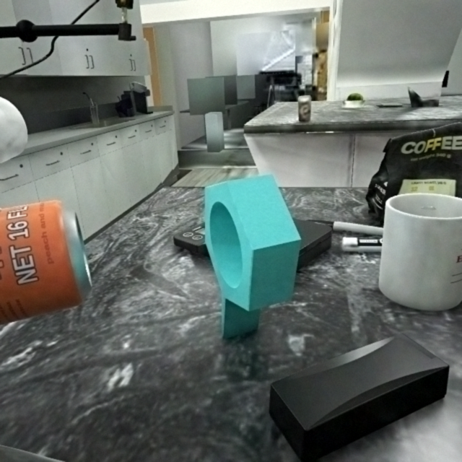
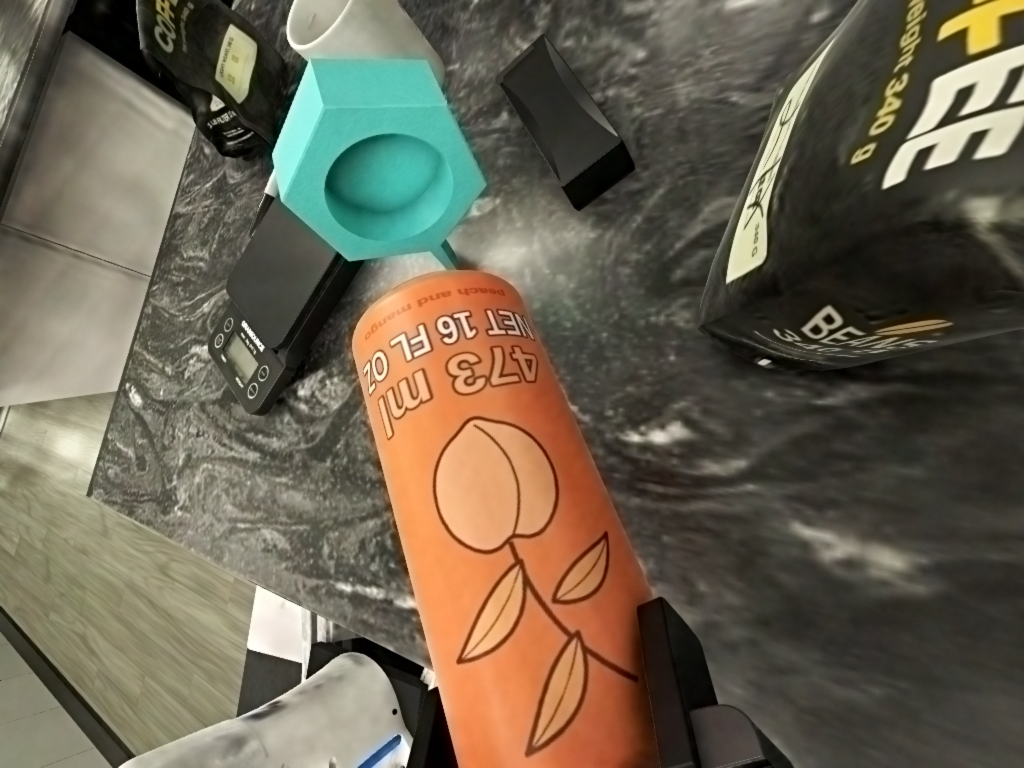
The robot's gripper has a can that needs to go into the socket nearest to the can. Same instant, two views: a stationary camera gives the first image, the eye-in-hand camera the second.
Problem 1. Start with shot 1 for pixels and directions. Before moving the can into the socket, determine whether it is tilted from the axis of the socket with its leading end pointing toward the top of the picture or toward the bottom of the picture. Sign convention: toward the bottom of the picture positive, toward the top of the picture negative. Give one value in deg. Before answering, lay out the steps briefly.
Leading end at (83, 249)
30 mm back along its center line: (31, 260)
If it were straight, that would be at (31, 259)
The difference has a component of 0.9 px toward the bottom of the picture
At about 1.66 px/mm, that's 0.9 / 1.66 = 0.5 mm
Its back end leans asin(0.5 / 30) = 1° that way, so its leading end points toward the top of the picture
So: -1
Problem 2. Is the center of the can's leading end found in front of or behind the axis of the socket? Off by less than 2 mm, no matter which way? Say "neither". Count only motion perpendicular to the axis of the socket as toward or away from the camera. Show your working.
Shot 1: leading end at (83, 249), socket at (224, 245)
Shot 2: leading end at (434, 312), socket at (391, 193)
Let g be the gap along the axis, d the offset away from shot 1's camera, and s the offset downward in shot 1
s ≈ -16.0 mm
In shot 1 it looks 86.8 mm out along the axis: 0.95 g + 0.31 d + 0.01 s = 86.8
In shot 2 it looks 0.7 mm across the axis (right is positive): -0.62 d + 0.79 s = 0.7
Solving: g = 98.6 mm, d = -21.5 mm
So: In front
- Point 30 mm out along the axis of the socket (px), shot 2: (406, 234)
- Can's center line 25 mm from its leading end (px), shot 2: (453, 367)
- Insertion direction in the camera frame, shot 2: [-0.34, -0.85, 0.40]
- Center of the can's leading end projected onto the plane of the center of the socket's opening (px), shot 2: (377, 148)
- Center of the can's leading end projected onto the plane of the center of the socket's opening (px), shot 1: (229, 221)
